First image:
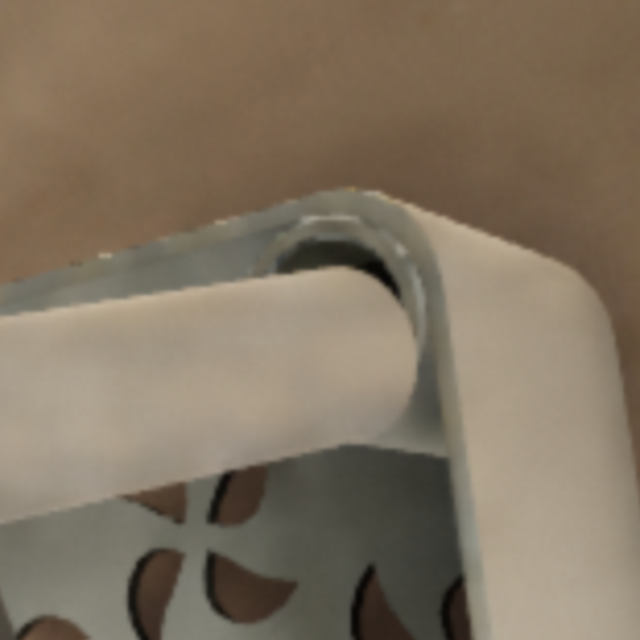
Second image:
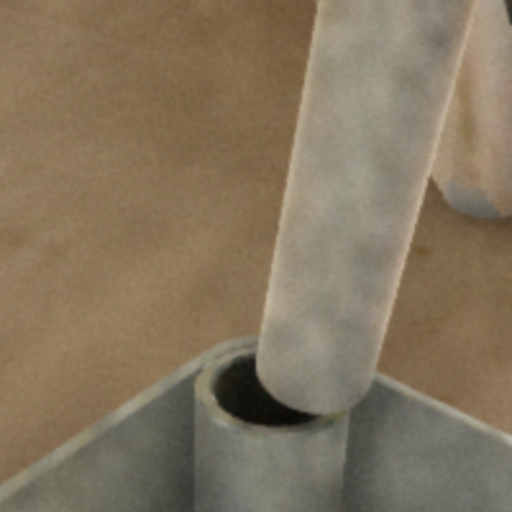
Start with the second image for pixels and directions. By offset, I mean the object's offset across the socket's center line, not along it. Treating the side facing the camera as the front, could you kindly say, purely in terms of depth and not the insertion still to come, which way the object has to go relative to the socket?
Toward the front
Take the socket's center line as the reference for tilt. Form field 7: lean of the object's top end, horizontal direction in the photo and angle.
Right, 5.4°
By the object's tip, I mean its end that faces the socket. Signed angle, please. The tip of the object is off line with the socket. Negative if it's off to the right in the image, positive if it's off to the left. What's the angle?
5.4°
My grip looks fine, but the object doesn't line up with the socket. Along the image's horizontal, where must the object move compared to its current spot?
To the left of it.
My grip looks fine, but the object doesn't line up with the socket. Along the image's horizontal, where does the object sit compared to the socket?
To the right of it.
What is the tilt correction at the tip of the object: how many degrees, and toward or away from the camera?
12.4° toward the camera
